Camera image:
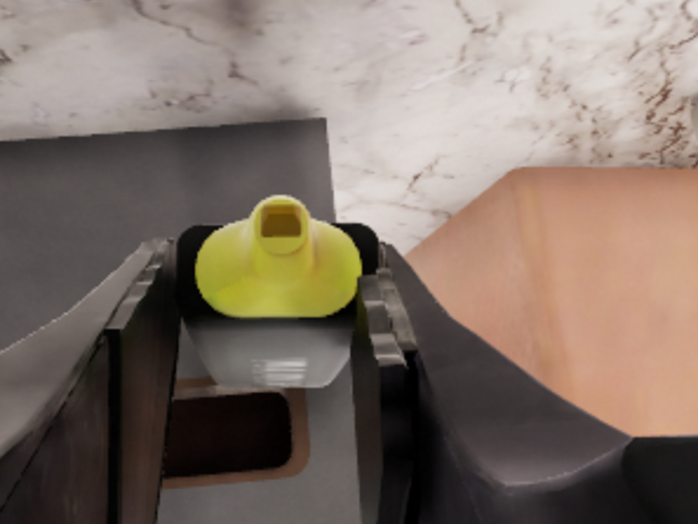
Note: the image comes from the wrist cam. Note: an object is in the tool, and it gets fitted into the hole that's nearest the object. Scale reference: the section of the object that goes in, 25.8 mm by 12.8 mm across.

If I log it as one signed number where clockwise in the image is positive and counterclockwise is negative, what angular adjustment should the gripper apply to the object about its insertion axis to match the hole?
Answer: -3.8°

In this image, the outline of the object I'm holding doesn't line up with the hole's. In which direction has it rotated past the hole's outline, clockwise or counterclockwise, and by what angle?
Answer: Clockwise, 3.8°.

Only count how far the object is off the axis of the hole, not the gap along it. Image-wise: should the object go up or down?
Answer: Down

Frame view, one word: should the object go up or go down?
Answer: down

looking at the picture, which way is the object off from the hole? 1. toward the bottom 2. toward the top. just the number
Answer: 2

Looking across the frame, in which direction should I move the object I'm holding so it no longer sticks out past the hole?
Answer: To the left.

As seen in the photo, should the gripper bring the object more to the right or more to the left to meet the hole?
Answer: It should bring it more to the left.

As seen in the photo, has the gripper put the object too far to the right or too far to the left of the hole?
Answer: It has put it too far to the right.
